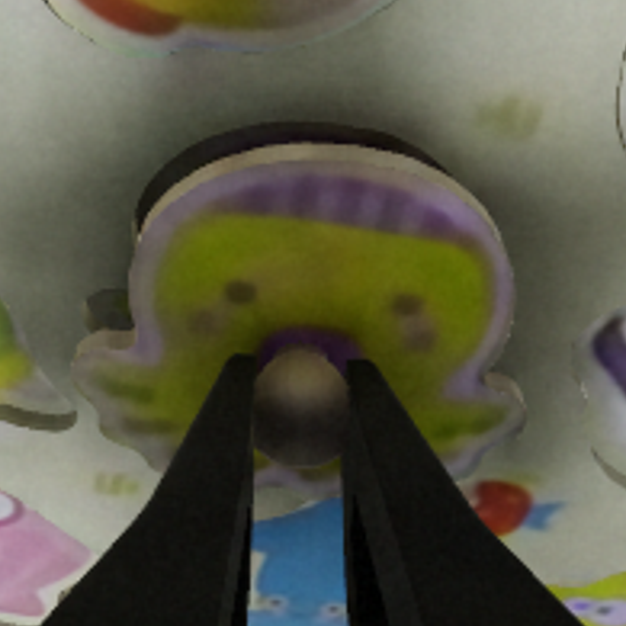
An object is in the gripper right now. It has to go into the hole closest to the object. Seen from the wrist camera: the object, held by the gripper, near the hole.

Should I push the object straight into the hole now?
No. Swing the object's tail end 3° further from the camera, pivoting on its leading end. Shift the object 1.2 mm to the left and 4.9 mm further from the camera. Then guide it straight in.
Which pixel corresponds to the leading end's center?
[305, 343]
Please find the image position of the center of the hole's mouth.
[295, 301]
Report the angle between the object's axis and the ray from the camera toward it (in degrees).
44°
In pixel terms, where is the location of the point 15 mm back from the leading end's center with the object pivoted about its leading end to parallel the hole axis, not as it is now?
[311, 442]
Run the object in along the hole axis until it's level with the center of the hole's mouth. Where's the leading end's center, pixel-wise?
[302, 276]
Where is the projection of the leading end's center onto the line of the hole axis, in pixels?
[298, 369]
